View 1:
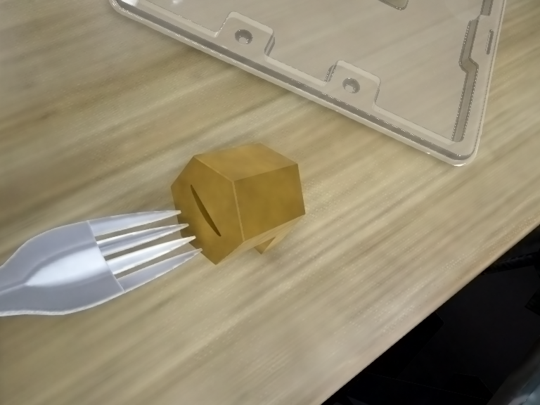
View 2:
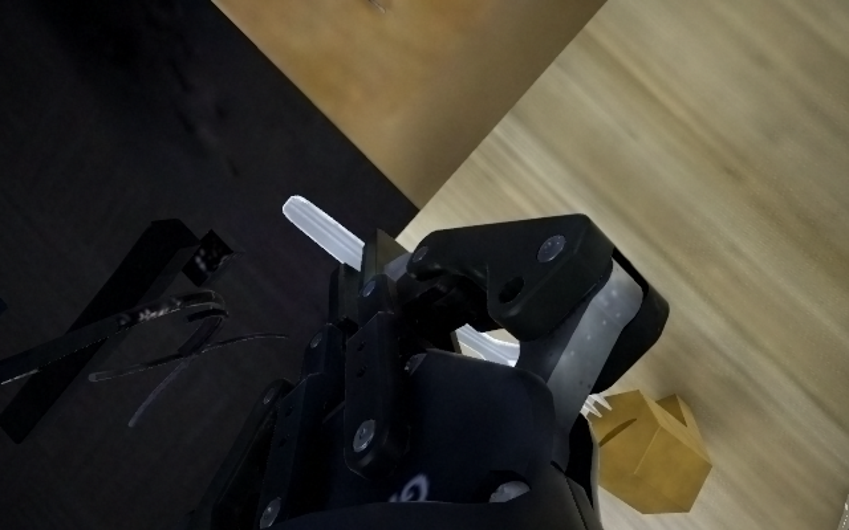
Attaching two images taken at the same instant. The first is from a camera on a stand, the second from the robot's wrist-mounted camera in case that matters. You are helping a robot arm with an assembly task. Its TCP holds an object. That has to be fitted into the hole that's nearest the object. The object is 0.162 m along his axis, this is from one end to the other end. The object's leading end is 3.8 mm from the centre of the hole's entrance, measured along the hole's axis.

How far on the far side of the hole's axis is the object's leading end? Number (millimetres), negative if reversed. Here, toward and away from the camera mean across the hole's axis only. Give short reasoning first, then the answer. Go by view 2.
View 2: leading end at [596, 421], hole at [613, 433]
View 1: leading end at [192, 230], hole at [204, 211]
Let g be the gap along the axis, d the offset away from view 2's camera, and s the offset downward in view 2
s ≈ 0.2 mm
In view 2 it looks 8.4 mm out along the axis: 0.69 g + 0.72 d = 8.4
In view 1 it looks 5.3 mm across the axis (down is positive): 0.65 d + 0.76 s = 5.3
Solving: g = 3.9 mm, d = 7.9 mm
So: 7.9

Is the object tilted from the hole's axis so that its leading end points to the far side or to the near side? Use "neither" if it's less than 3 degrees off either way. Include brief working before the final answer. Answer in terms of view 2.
If it were straight, the object would be seen about 46° from end-on
It's seen about 42° from end-on
Its back end leans 46 - 42 = 4° to the near side, so its leading end points to the far side
So: far side

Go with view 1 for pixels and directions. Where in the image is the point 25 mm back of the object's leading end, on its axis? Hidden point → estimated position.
[134, 249]

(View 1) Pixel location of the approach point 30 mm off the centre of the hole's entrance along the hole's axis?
[132, 235]

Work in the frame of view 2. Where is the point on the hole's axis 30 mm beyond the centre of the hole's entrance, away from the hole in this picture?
[568, 399]

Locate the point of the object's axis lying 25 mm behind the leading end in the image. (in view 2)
[560, 396]

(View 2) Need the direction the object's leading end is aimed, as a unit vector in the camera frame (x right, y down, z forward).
[0.72, 0.53, 0.45]

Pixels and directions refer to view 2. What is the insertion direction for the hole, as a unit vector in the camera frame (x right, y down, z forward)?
[0.73, 0.56, 0.39]

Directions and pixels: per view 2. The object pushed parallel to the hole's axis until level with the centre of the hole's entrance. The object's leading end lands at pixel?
[601, 424]

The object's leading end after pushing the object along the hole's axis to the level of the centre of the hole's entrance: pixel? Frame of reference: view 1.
[199, 227]
